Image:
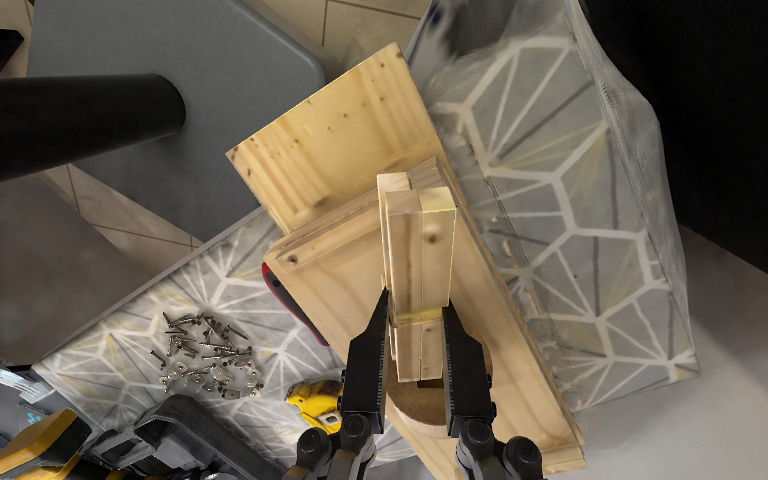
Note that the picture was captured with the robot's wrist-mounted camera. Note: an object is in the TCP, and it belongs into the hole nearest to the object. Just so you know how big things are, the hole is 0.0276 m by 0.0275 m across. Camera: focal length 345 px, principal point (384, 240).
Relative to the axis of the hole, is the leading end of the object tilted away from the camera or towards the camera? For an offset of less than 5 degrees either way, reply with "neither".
towards
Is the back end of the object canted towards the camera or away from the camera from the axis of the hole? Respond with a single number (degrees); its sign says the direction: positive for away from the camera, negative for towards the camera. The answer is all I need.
10
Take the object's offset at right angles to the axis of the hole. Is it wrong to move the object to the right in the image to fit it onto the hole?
No
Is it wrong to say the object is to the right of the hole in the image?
Yes
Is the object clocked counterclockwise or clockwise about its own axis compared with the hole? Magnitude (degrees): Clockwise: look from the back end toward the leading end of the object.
8 degrees counterclockwise
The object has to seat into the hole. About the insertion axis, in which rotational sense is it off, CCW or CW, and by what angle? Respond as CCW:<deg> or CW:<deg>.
CCW:8
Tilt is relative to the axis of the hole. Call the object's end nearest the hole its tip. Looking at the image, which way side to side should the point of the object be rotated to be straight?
Right
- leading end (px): (414, 359)
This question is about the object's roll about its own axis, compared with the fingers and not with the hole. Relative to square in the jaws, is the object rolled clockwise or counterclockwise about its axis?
counterclockwise
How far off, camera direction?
1.7 mm too far from the camera.
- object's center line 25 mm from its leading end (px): (414, 334)
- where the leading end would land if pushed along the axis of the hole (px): (415, 363)
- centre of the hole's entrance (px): (434, 363)
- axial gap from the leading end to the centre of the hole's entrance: 7.6 mm
